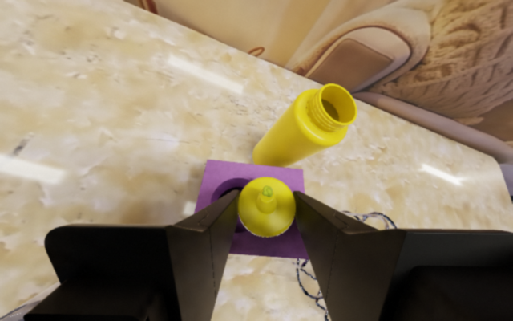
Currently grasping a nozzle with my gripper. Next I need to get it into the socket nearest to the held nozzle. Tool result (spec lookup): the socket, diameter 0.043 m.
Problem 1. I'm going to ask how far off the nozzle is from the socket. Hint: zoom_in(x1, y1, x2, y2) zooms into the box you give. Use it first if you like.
zoom_in(180, 90, 380, 290)
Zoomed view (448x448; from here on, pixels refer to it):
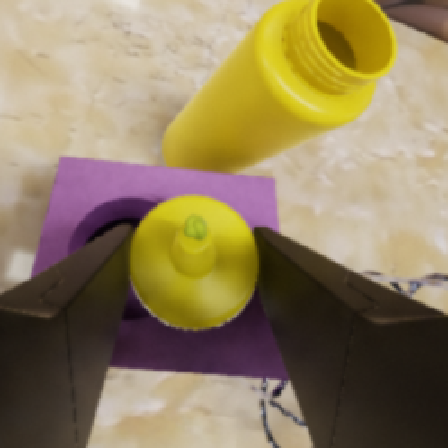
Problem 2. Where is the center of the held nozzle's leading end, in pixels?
[193, 264]
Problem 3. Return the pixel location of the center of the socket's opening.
[129, 253]
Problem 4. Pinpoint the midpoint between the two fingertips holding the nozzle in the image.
[185, 241]
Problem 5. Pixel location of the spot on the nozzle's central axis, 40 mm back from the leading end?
[194, 232]
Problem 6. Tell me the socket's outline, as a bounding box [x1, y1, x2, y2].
[67, 197, 188, 320]
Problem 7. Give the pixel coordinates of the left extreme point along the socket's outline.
[67, 252]
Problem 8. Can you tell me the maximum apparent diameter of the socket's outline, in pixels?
125 px
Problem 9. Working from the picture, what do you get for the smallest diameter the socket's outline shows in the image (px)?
120 px
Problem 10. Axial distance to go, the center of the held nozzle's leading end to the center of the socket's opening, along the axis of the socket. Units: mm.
Can't tell exactly from nearly end-on: about 9 to 23 mm. A look from the side would help.
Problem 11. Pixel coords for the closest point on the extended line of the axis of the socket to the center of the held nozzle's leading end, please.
[128, 246]
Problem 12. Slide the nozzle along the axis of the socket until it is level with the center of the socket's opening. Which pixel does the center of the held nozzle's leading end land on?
[188, 270]
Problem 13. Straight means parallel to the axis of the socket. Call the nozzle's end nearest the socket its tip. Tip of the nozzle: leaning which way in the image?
Right
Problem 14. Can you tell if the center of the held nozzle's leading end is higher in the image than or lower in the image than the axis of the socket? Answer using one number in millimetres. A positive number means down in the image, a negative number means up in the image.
5
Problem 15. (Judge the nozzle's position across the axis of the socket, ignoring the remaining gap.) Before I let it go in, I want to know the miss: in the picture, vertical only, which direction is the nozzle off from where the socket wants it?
Down
